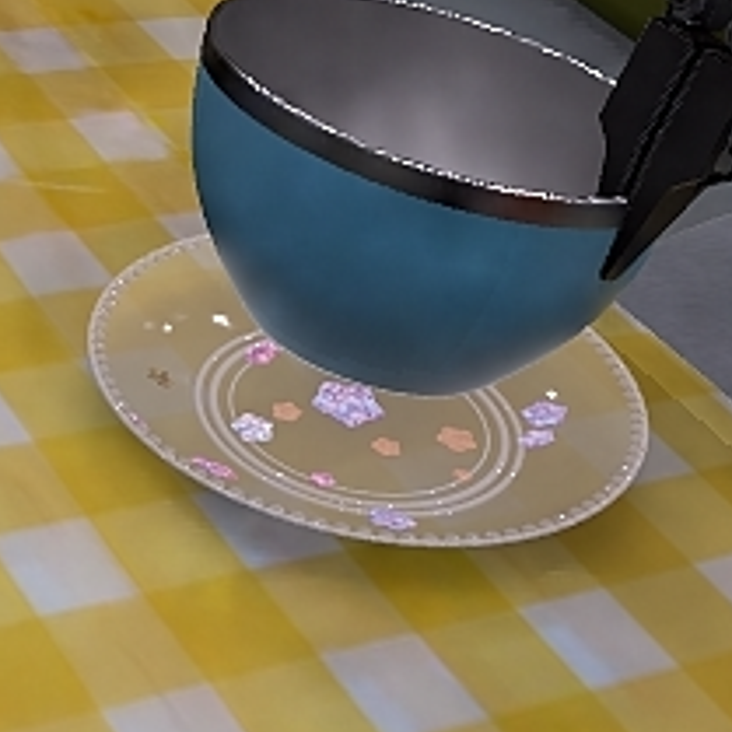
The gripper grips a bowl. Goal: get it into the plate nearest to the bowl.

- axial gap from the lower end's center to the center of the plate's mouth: 7 mm
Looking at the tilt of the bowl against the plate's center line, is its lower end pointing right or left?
left
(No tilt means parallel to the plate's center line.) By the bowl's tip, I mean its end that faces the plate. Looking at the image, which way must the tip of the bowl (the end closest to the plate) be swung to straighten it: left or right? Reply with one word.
right
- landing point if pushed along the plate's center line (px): (365, 353)
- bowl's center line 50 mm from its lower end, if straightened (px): (408, 156)
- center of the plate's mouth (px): (370, 367)
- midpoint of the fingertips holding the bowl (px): (594, 281)
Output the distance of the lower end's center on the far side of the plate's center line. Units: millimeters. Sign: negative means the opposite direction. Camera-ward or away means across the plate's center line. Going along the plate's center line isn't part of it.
6
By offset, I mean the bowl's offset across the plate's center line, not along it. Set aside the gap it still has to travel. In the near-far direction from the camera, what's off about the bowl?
It's too far from the camera.
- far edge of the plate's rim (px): (397, 241)
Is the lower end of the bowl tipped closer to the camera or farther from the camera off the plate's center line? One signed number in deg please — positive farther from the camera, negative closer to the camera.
-6
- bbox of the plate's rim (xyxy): [102, 231, 635, 532]
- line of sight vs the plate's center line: 58 degrees
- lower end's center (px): (370, 328)
